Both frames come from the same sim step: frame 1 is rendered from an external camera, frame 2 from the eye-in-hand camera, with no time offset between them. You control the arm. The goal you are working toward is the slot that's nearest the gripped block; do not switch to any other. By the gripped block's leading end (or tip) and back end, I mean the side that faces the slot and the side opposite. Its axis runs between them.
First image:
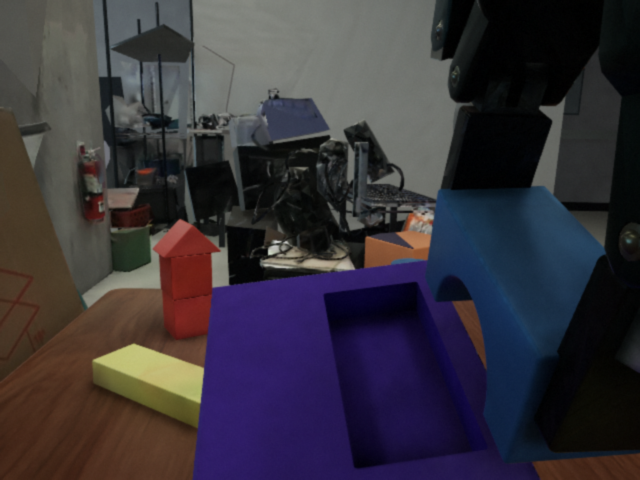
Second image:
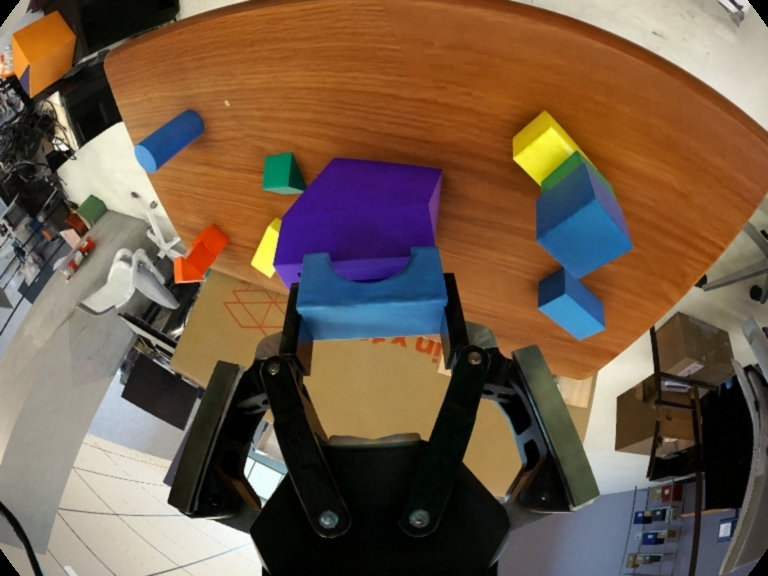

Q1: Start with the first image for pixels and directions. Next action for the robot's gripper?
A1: Tilt the gripped block's back end 5.0° to the left, pivoting on its leading end. Move the gripped block 30 mm to the left and 1 mm further from the camera. Then guide it straight in.
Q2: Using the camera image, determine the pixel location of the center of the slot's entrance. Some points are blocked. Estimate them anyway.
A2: (391, 357)
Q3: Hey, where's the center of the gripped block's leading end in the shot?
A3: (513, 349)
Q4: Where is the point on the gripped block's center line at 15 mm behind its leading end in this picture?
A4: (527, 302)
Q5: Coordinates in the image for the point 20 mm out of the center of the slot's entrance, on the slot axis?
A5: (391, 300)
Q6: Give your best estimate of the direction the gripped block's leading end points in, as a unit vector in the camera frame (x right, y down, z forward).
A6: [-0.01, 0.84, 0.55]
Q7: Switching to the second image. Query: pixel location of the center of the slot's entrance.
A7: (356, 283)
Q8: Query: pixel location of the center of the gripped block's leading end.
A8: (372, 269)
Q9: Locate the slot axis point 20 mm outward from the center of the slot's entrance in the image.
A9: (356, 315)
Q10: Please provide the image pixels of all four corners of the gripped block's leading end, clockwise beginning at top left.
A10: (303, 253), (438, 244), (434, 283), (317, 290)
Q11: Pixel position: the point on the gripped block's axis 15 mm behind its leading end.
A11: (373, 295)
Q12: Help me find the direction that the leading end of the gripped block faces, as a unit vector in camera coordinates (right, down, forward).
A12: [-0.03, -0.81, 0.58]
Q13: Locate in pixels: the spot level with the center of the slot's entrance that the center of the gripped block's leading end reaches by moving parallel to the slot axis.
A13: (372, 253)
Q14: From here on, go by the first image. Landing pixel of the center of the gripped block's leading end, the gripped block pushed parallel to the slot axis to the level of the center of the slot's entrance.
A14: (509, 376)
